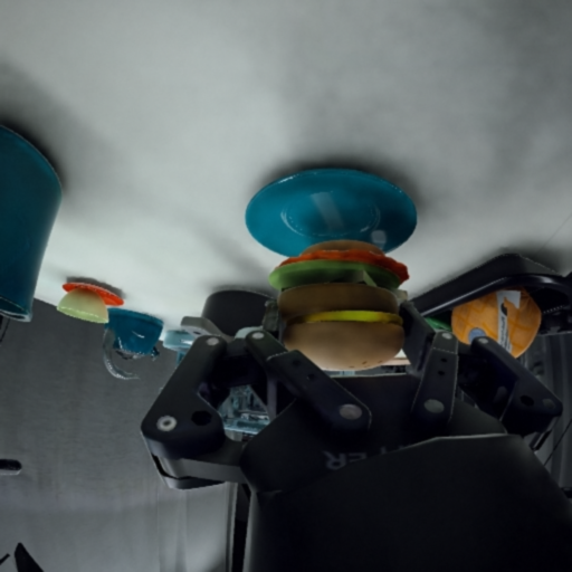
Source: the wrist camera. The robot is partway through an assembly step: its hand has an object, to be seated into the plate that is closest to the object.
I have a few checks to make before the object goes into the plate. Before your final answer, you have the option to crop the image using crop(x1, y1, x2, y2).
crop(100, 100, 450, 450)
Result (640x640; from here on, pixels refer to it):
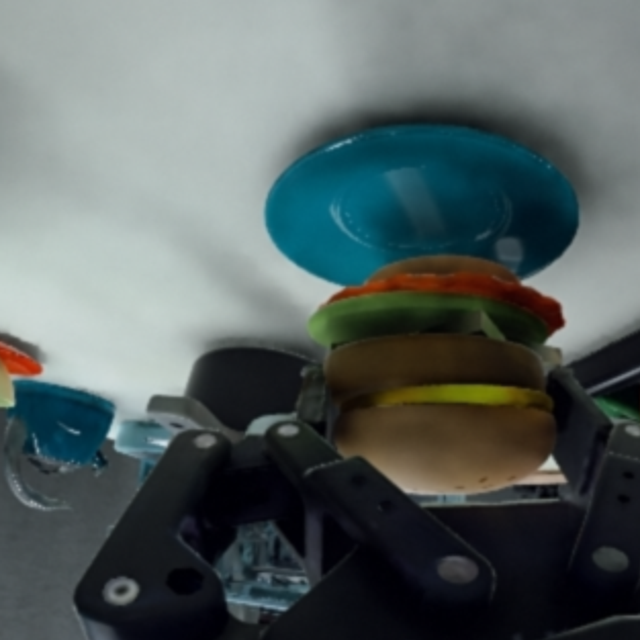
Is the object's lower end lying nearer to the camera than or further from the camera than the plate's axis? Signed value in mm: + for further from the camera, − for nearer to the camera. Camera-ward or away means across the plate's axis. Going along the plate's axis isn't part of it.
11.8
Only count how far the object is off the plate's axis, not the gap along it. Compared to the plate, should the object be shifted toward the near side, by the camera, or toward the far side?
Toward the near side, 11.8 mm.
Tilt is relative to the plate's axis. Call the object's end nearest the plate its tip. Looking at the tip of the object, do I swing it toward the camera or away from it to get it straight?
Away
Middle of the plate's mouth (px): (421, 234)
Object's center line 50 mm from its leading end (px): (443, 438)
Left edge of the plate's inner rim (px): (276, 238)
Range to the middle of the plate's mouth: 17.0 cm
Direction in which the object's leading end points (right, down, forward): [0.04, -0.96, 0.26]
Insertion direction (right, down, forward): [0.06, -0.94, 0.33]
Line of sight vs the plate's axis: 59°
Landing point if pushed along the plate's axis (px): (441, 252)
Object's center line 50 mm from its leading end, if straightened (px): (441, 437)
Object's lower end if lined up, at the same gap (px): (421, 267)
